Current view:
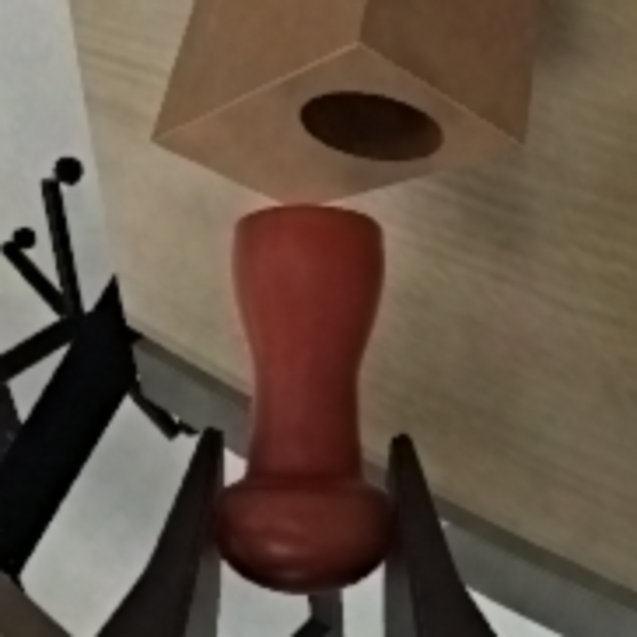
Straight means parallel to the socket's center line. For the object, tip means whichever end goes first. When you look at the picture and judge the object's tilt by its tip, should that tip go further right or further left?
The tip should go further right.
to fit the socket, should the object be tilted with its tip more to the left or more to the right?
right
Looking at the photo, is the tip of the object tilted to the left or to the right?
To the left.
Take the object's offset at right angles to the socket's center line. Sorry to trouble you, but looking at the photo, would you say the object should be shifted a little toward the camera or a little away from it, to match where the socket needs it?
away
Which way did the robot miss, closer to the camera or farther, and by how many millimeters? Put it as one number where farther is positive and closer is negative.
-3.5 mm
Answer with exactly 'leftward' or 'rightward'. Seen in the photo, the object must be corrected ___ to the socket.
rightward
